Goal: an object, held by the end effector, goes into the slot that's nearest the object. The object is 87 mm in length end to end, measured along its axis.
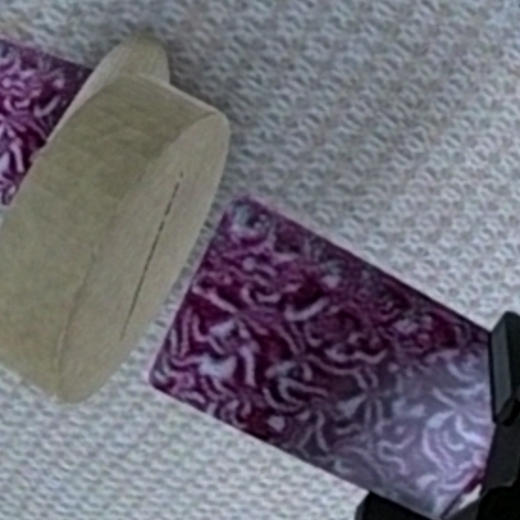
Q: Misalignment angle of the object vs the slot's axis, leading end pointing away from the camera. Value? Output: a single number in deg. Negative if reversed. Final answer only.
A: -6
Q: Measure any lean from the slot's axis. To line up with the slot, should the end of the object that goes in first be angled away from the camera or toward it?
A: away
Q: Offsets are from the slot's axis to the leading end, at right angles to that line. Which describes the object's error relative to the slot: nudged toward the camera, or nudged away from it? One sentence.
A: It's nudged toward the camera.
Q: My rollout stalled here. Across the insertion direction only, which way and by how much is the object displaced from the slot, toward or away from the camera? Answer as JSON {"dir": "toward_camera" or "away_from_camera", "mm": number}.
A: {"dir": "toward_camera", "mm": 34.0}
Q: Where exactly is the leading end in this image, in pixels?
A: (185, 293)
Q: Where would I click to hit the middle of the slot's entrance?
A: (148, 261)
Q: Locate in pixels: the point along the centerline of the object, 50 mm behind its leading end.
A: (374, 393)
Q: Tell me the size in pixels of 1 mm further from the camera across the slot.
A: 0.9
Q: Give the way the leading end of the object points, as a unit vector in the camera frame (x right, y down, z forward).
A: [-0.85, -0.47, -0.22]
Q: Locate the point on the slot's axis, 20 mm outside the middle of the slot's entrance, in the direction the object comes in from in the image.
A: (209, 295)
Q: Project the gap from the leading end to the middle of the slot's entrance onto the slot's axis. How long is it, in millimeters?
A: 20.2 mm
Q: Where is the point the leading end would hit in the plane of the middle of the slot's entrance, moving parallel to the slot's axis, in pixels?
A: (112, 252)
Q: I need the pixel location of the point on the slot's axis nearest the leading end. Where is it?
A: (209, 296)
